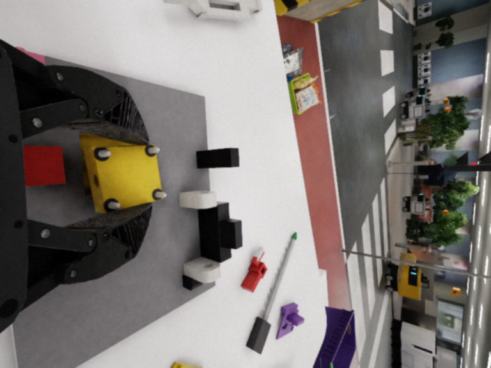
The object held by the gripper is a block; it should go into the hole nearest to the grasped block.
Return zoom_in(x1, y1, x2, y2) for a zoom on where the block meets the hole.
zoom_in(10, 80, 190, 260)
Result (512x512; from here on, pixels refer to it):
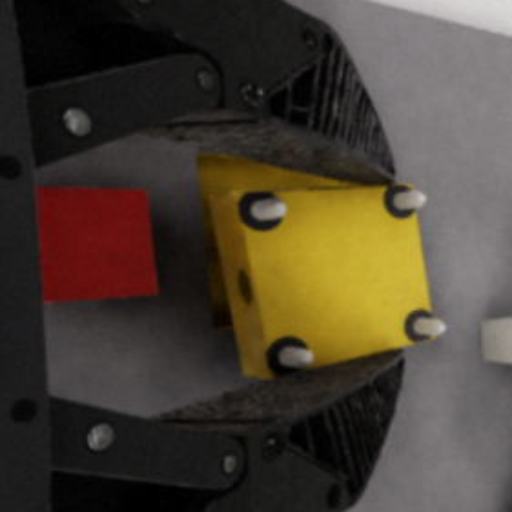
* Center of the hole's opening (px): [300, 240]
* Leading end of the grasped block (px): [315, 274]
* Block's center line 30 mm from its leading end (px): [368, 273]
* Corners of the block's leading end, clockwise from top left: [206, 198], [379, 189], [403, 335], [240, 374]
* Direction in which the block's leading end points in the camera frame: [-0.78, -0.01, 0.62]
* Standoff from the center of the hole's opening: 9 mm
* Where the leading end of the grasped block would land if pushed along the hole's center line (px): [302, 274]

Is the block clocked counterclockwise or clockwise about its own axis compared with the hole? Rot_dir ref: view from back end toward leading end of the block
Counterclockwise

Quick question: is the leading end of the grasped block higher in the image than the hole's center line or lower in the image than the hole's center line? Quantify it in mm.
Lower, 10 mm

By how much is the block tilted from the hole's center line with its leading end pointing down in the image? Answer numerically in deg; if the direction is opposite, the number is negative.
0.6

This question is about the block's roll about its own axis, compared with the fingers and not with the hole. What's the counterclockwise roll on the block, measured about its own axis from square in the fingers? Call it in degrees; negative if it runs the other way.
7.1

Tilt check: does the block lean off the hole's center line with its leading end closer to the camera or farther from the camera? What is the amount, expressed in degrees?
Closer, 0.6°
